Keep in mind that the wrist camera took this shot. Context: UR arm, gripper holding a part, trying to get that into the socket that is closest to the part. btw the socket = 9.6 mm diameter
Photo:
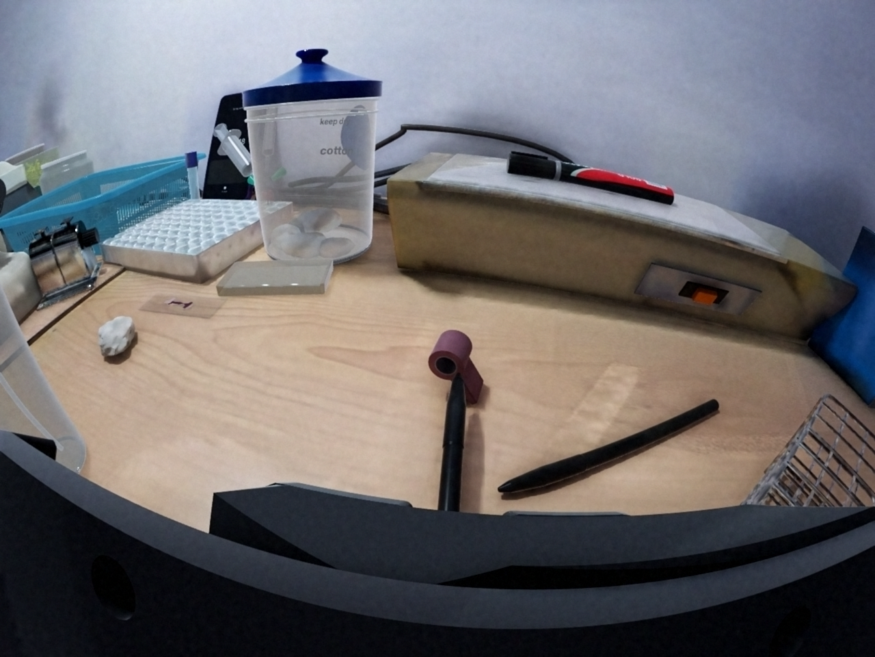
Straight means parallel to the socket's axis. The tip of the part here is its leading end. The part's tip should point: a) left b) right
b
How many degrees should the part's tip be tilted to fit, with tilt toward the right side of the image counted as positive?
12°
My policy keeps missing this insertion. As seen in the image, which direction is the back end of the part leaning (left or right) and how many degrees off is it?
Right, 12 degrees
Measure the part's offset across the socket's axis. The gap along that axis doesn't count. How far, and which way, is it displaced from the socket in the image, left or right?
6.7 mm right
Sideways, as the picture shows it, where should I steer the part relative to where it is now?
Further left
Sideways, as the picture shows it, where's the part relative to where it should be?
Too far right
